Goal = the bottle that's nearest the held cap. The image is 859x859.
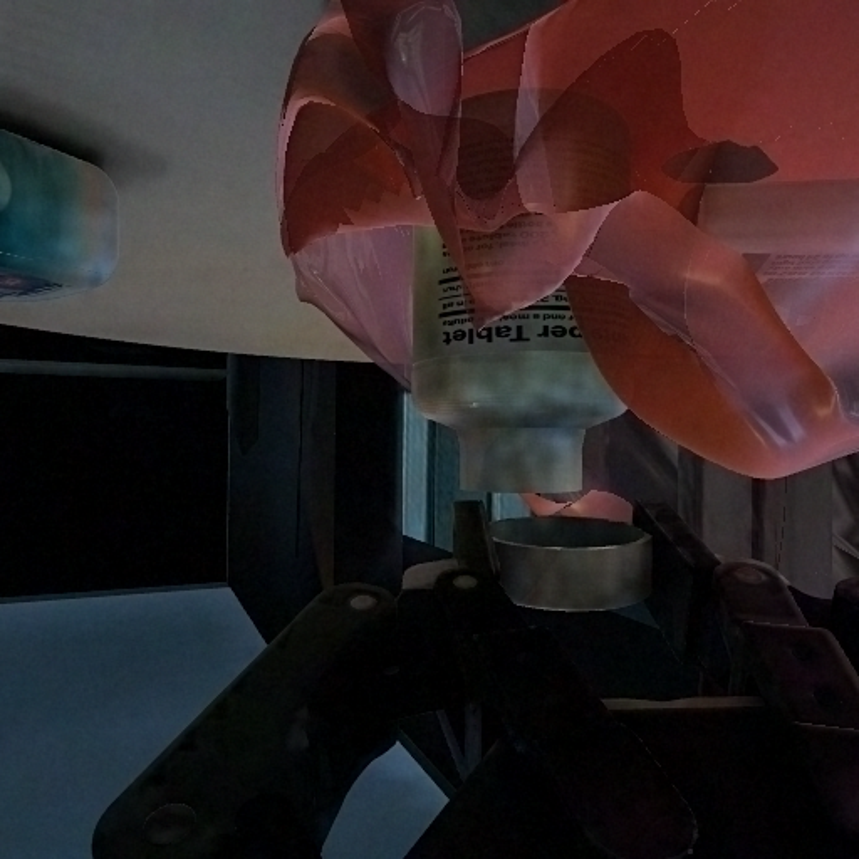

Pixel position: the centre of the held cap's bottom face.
(563, 530)
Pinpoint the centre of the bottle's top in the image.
(520, 488)
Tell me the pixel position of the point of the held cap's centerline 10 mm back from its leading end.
(563, 573)
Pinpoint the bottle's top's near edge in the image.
(518, 493)
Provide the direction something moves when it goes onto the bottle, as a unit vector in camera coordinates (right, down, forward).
[0.00, -1.00, 0.02]
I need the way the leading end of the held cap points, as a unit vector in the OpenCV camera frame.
[-0.01, -1.00, -0.05]
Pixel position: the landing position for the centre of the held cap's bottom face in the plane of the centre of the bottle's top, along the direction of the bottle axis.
(563, 493)
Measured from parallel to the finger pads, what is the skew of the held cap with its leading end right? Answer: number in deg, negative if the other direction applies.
0
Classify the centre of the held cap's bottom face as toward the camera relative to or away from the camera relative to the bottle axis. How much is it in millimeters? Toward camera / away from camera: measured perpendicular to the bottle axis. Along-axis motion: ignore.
Unclear from this view: probably between 19 mm toward and 6 mm away. A closer look or another angle would help.
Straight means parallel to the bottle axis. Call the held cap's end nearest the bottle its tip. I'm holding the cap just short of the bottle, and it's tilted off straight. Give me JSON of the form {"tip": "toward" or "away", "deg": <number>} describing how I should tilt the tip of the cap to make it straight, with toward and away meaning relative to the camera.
{"tip": "away", "deg": 4}
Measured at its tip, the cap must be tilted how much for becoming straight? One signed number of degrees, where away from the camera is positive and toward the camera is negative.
+4°
